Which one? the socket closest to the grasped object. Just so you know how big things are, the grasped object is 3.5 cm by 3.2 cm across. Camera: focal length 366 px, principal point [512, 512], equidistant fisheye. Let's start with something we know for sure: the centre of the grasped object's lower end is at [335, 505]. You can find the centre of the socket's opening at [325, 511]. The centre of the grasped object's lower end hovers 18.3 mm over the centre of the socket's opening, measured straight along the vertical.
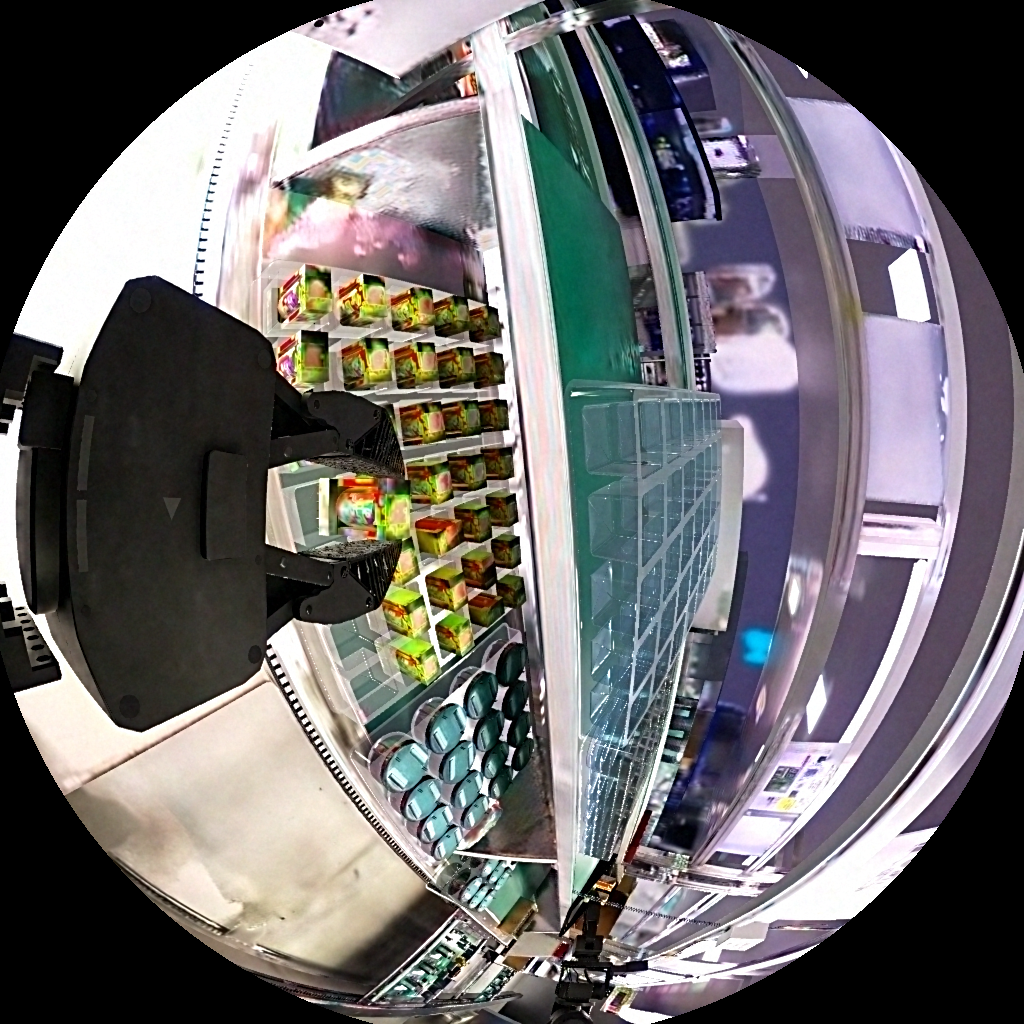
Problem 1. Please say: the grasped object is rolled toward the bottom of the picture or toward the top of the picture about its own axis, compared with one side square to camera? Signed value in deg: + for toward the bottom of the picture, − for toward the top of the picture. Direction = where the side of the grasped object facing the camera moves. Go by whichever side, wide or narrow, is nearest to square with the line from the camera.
3
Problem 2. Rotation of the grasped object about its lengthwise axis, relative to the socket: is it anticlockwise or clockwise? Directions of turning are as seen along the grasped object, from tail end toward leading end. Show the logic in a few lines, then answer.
Across its leading end, its midline runs from [335, 526] to [336, 484]
Matched to the socket, that would run from [339, 525] to [332, 485]
So it's rolled about 14° clockwise
Final answer: Clockwise
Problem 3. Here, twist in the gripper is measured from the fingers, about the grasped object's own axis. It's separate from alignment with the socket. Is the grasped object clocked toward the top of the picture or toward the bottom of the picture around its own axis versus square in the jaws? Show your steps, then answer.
Across its leading end, its midline runs from [335, 526] to [336, 484]
Square in the fingers, that would run from [335, 526] to [337, 484]
So it's rolled about 2° toward the bottom of the picture
Final answer: Down
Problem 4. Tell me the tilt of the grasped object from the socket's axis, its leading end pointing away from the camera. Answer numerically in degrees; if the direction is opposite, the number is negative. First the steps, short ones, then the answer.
If it were straight, the grasped object would be seen about 30° from end-on
It's seen about 40° from end-on
Its tail end leans 40 - 30 = 10° further from the camera, so its leading end points nearer to the camera
Final answer: -10
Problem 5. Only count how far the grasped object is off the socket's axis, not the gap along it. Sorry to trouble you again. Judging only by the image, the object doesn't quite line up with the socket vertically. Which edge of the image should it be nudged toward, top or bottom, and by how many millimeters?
Bottom, 4.3 mm
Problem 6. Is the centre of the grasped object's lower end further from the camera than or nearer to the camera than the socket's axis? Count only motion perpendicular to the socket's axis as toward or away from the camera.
Nearer
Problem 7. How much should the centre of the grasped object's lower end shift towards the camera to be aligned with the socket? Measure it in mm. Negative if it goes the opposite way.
-2.9
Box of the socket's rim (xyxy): [293, 475, 355, 550]
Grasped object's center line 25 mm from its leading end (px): [363, 507]
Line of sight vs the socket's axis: 28 degrees
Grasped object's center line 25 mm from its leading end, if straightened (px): [357, 507]
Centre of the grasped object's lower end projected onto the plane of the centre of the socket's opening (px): [322, 504]
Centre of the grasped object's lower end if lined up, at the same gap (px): [339, 513]
